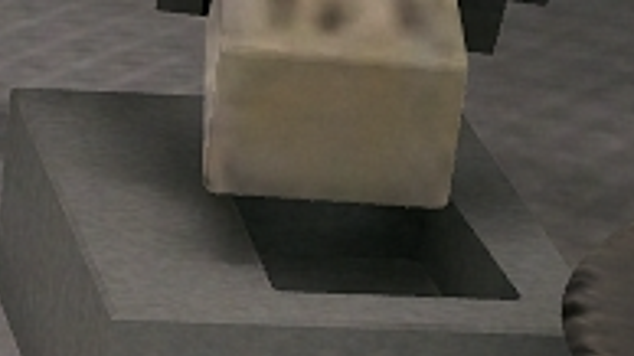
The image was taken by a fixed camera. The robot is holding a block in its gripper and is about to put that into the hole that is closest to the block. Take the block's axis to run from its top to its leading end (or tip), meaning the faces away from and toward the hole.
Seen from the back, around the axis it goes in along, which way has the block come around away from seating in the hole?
Clockwise
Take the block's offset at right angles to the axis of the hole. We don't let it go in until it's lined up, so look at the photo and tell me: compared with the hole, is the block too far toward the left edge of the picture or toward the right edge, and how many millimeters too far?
Toward the left edge, 6.1 mm
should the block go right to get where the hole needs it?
yes
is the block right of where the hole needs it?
no
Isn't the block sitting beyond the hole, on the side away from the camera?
Yes
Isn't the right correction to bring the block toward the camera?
Yes
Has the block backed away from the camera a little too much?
Yes
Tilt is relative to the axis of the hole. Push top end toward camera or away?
away
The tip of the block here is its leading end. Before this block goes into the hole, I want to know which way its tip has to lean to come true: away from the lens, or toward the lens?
Toward the lens
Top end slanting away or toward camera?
toward
